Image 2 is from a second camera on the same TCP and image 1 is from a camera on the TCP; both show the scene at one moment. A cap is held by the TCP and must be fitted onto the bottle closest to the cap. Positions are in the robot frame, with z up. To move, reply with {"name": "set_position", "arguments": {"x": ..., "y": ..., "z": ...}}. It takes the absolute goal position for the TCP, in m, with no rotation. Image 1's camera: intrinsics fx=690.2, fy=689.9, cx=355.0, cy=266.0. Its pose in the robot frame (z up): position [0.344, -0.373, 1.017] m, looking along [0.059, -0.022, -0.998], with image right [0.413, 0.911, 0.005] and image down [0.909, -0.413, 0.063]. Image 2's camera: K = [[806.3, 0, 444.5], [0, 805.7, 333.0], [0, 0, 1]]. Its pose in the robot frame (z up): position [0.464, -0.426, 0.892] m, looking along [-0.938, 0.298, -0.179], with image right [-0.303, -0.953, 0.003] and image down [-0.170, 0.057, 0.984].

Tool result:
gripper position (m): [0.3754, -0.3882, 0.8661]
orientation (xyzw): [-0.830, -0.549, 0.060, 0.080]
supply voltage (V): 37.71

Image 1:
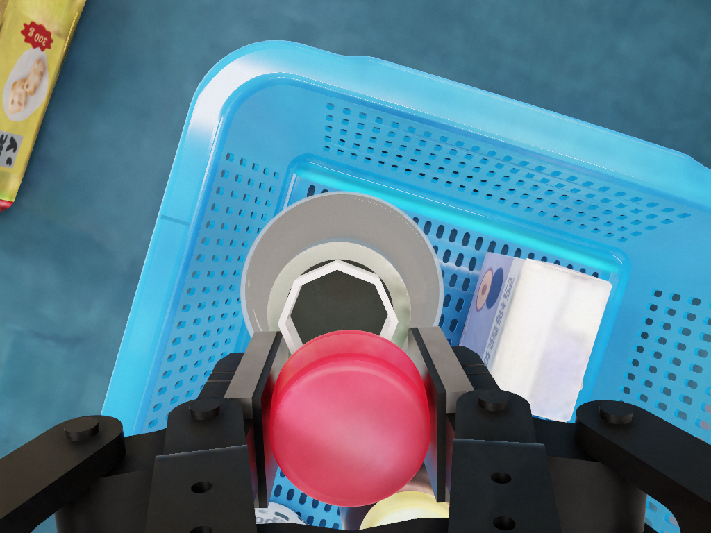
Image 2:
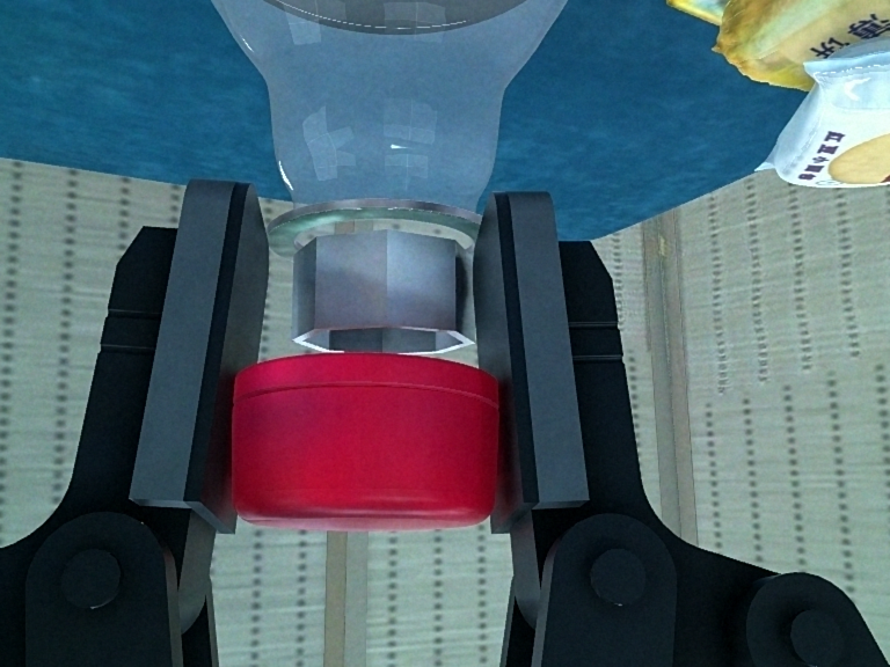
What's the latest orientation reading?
[-0.830, -0.549, 0.060, 0.080]
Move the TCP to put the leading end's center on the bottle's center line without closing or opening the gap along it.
{"name": "set_position", "arguments": {"x": 0.3605, "y": -0.3841, "z": 0.8661}}
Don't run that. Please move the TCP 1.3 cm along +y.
{"name": "set_position", "arguments": {"x": 0.3754, "y": -0.3752, "z": 0.8661}}
